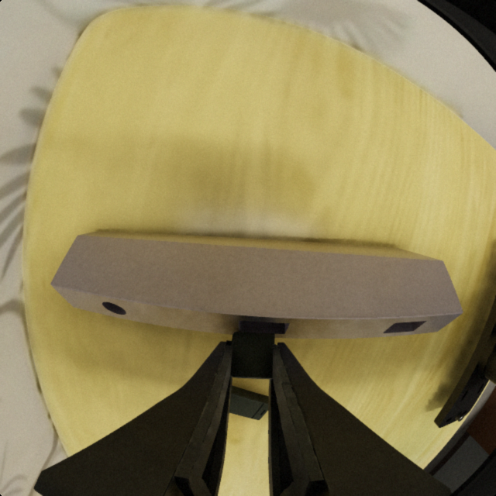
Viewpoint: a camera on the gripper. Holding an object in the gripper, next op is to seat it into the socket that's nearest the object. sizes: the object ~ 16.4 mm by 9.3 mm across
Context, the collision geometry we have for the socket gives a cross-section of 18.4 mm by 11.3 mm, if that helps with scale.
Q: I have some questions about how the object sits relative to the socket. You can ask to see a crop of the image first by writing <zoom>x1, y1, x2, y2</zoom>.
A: <zoom>190, 280, 330, 420</zoom>
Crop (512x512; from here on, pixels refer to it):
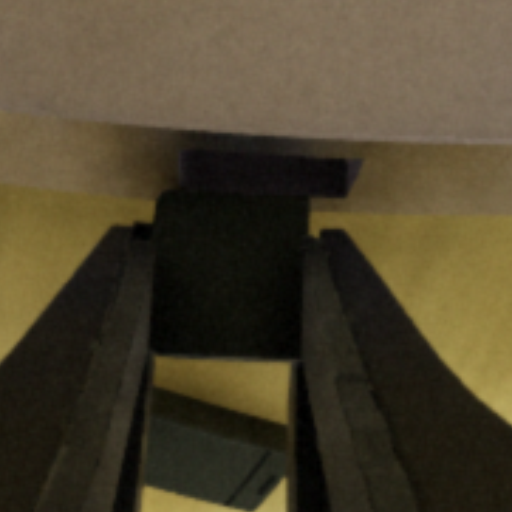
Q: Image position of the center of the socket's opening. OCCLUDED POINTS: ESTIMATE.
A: (267, 175)
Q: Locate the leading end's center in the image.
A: (232, 201)
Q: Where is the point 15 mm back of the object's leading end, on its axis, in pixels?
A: (225, 335)
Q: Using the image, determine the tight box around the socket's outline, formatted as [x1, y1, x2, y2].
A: [177, 148, 364, 198]
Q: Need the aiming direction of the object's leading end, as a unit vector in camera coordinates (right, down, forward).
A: [0.06, -0.82, 0.57]
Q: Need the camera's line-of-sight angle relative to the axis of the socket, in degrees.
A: 68°
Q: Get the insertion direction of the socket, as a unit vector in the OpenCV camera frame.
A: [0.07, -0.76, 0.65]
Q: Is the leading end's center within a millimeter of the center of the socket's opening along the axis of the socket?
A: Yes
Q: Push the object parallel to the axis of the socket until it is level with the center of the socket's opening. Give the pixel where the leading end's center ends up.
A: (232, 195)
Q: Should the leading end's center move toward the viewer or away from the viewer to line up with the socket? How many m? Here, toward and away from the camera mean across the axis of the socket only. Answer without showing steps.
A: Toward, 0.0064 m
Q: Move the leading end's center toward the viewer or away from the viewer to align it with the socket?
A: Toward
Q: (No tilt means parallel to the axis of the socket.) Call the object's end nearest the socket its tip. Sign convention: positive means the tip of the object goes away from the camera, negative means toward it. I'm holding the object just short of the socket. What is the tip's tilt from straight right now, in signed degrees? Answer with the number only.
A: -6
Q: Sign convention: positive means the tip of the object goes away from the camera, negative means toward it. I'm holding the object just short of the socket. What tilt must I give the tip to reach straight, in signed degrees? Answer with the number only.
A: 6
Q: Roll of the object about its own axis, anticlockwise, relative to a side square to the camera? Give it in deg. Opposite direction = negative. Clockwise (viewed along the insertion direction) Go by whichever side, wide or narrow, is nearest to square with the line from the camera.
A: -1
